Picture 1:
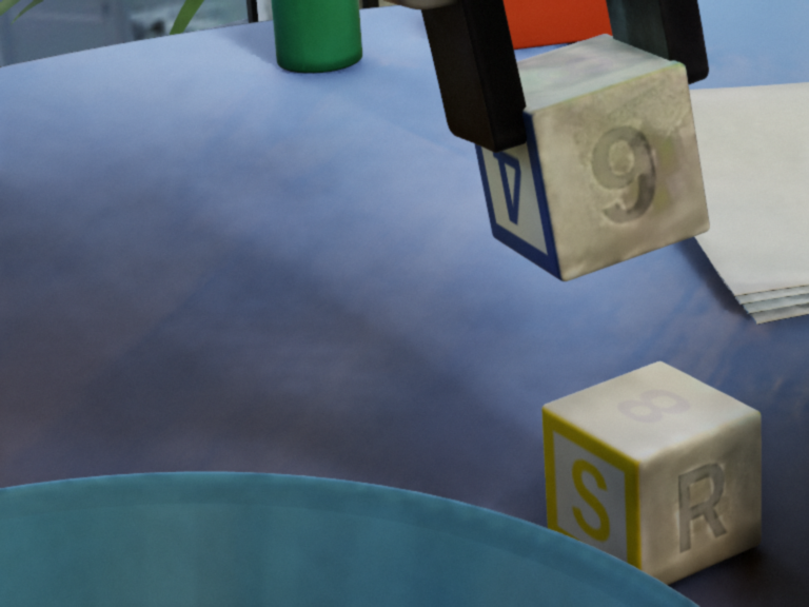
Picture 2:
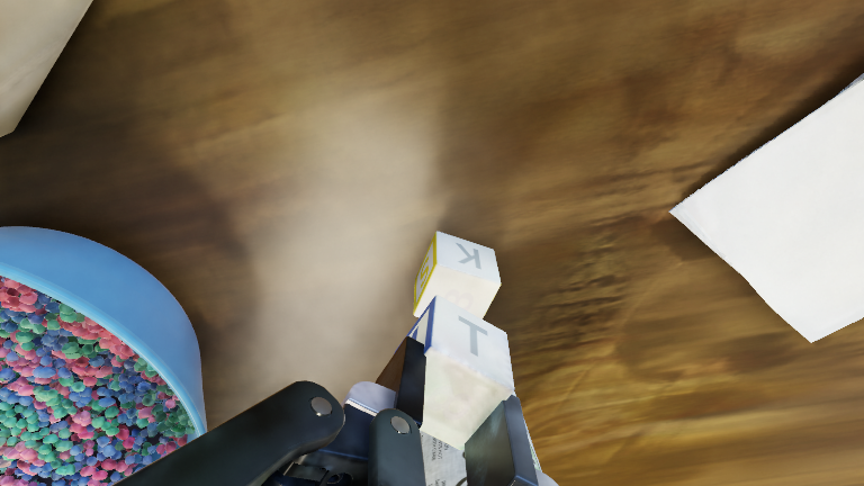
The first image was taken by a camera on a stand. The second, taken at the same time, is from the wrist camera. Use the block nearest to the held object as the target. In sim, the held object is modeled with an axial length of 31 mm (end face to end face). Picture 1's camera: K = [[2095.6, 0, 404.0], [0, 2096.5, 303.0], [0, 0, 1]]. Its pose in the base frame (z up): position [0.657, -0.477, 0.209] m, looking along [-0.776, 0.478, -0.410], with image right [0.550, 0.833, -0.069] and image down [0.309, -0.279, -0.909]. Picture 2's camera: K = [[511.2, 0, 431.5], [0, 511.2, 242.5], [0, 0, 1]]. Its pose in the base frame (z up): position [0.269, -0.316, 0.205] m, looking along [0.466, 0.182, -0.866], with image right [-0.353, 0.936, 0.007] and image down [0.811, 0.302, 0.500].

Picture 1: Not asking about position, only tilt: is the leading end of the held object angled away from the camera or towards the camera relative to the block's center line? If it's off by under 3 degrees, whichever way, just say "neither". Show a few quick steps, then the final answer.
If it were straight, the held object would be seen about 67° from end-on
It's seen about 68° from end-on
Its back end leans 68 - 67 = 1° away from the camera, so its leading end points towards the camera
So: neither
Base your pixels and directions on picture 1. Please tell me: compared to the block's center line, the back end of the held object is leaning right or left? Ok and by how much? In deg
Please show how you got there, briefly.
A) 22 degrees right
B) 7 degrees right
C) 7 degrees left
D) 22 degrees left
Leading end at (599, 235)
30 mm back along its center line: (572, 76)
If it were straight, that would be at (594, 75)
The difference has a component of 22.2 px left
At about 5.8 px/mm, that's 22.2 / 5.8 = 3.8 mm
Its back end leans asin(3.8 / 30) = 7° that way, so its leading end points right
So: C
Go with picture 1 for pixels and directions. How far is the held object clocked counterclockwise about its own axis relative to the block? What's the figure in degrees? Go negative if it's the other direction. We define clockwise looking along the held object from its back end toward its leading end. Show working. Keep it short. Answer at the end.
Across its leading end, its midline runs from (525, 261) to (672, 210)
Matched to the block, that would run from (533, 265) to (664, 207)
So it's rolled about 10° clockwise
So: -10
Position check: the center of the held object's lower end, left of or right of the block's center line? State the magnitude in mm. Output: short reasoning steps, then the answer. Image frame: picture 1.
Leading end at (599, 235), block at (650, 407)
Gap along the axis ≈ 34.7 mm
Pushed straight on, it lands at (605, 408)
Its miss has a component of 44.6 px left
Scale that way ≈ 5.43 px/mm
Offset = 44.6 / 5.43 = 8.2 mm
So: Left, 8.2 mm
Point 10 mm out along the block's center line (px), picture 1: (648, 358)
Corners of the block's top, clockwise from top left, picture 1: (538, 403), (660, 357), (764, 410), (638, 461)
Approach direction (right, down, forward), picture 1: [0.07, 0.91, 0.41]
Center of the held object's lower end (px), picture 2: (449, 342)
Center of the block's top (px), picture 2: (456, 300)
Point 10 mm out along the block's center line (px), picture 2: (457, 315)
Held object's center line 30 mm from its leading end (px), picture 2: (448, 398)
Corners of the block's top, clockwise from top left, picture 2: (436, 262), (502, 283), (475, 335), (412, 316)
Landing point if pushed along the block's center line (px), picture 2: (446, 287)
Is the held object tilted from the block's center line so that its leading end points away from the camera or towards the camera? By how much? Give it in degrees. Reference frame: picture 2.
Away, 7 degrees
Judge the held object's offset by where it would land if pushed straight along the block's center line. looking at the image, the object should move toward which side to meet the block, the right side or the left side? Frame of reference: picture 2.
the right side
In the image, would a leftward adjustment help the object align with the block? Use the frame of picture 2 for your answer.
No
